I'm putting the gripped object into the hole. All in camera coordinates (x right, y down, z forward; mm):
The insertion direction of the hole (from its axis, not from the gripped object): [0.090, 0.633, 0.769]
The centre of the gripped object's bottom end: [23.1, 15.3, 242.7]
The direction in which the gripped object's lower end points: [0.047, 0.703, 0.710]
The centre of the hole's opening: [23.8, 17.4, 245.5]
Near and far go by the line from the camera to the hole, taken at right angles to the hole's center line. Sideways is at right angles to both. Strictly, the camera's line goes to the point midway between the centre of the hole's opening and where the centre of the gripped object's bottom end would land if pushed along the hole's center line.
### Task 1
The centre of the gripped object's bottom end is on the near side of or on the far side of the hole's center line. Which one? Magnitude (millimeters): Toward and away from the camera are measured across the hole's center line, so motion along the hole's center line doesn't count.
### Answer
Near side, 0.1 mm

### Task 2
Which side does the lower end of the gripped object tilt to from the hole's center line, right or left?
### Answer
Left

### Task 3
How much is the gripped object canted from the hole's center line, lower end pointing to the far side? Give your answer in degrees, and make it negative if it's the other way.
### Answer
-5.4
